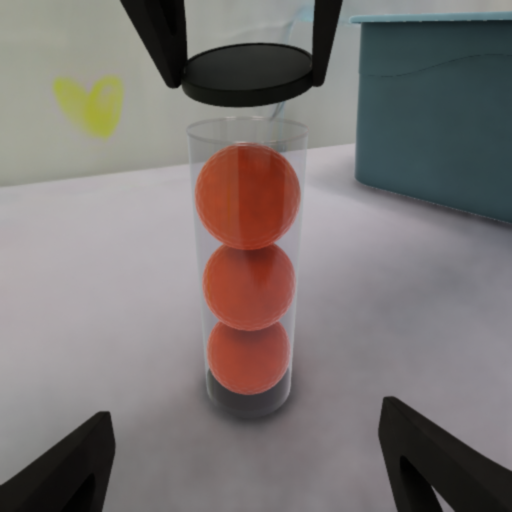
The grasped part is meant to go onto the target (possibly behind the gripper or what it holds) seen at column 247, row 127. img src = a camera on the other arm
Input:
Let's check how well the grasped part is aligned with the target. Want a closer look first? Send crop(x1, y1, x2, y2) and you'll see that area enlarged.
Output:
crop(140, 0, 390, 250)
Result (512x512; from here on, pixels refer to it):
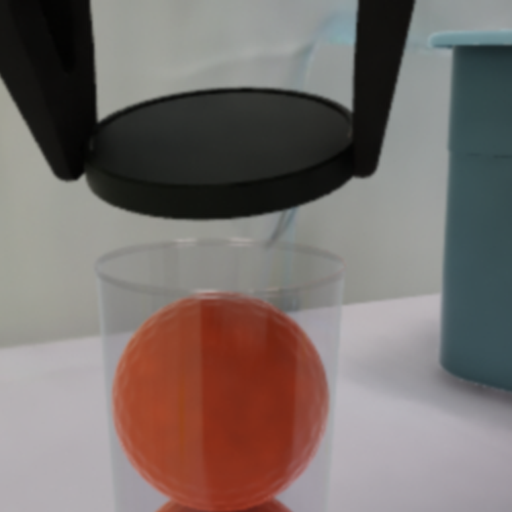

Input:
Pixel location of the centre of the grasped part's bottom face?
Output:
(222, 161)

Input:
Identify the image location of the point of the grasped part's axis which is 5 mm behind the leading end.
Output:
(220, 131)

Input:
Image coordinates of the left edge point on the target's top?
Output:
(93, 260)

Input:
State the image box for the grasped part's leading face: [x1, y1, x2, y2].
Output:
[85, 115, 360, 220]

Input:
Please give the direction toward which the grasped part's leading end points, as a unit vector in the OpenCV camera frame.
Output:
[0.06, 0.72, 0.70]

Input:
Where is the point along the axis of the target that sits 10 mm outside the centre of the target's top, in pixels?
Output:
(220, 202)

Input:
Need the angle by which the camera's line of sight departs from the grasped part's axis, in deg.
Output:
70°

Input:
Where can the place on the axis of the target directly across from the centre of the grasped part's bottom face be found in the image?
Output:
(220, 161)

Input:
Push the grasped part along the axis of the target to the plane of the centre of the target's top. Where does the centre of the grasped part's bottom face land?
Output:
(222, 261)

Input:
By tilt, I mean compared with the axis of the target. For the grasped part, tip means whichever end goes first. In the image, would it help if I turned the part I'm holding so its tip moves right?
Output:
No

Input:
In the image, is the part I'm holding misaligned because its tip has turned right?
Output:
Yes

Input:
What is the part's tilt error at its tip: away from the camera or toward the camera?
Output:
The tip is off by 15° away from the camera.

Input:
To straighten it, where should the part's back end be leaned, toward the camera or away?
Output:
It should be leaned away from the camera.

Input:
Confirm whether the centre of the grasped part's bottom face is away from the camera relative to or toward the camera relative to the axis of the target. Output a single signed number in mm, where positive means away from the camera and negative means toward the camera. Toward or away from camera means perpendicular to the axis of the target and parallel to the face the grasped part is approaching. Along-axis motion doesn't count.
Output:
0
